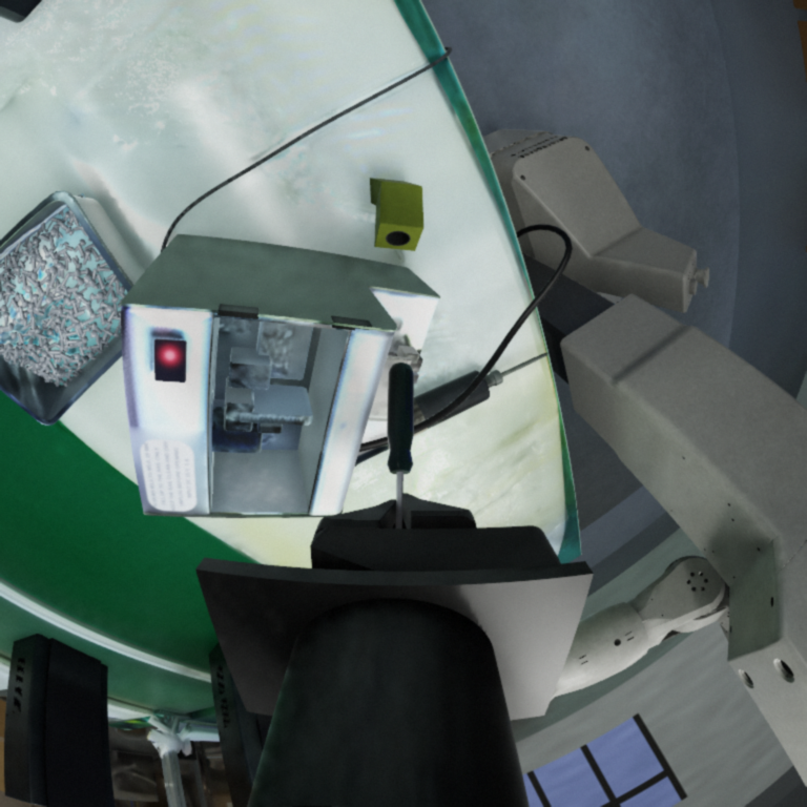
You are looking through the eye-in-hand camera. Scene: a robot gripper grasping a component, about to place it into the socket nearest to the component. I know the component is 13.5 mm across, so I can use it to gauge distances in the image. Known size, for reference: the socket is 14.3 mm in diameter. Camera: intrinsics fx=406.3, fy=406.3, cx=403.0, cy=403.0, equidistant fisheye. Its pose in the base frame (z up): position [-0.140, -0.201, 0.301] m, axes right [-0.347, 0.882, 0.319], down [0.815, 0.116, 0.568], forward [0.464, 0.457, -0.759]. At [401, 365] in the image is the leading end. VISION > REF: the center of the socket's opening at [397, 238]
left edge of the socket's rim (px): [386, 238]
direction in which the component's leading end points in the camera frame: [0.01, -0.91, 0.40]
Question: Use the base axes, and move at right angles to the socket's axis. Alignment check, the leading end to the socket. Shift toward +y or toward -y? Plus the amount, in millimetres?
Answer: 1.6 mm -y
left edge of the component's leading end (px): [390, 365]
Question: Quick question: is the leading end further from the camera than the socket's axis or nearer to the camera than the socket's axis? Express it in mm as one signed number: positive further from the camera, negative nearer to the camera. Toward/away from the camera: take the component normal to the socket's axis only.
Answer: 0.2
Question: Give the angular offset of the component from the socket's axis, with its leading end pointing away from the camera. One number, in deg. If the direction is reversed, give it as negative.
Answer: 9.1
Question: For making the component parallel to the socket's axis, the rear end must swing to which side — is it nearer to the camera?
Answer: no
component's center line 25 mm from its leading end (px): [400, 407]
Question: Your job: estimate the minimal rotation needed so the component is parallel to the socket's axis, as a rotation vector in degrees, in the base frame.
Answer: [-4, 8, 3]
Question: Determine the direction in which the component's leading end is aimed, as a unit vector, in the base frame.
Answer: [-0.56, 0.08, -0.82]
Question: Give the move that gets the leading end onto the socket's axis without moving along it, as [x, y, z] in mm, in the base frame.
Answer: [0.4, -1.6, -0.4]
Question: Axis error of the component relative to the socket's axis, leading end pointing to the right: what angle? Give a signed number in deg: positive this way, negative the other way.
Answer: 0.7
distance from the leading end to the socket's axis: 1.7 mm
